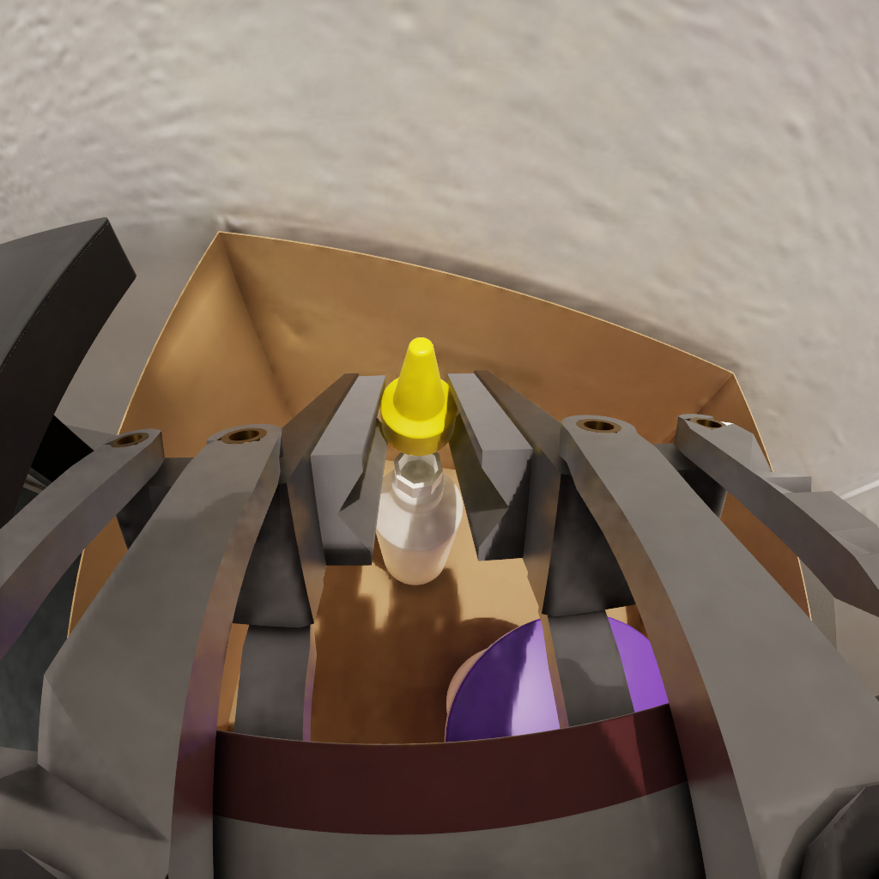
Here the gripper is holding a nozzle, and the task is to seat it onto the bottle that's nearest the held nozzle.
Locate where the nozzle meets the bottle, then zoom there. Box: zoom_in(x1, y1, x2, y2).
zoom_in(310, 320, 550, 560)
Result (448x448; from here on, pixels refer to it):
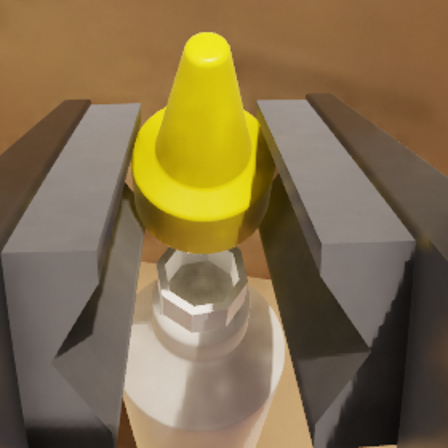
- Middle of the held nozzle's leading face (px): x=201, y=195
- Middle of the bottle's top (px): x=201, y=272
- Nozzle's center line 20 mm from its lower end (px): x=204, y=117
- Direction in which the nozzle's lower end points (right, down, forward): [-0.06, 0.47, 0.88]
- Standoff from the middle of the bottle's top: 0.017 m
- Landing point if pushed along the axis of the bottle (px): x=200, y=248

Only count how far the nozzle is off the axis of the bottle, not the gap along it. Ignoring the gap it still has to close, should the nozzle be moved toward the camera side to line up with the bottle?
Yes
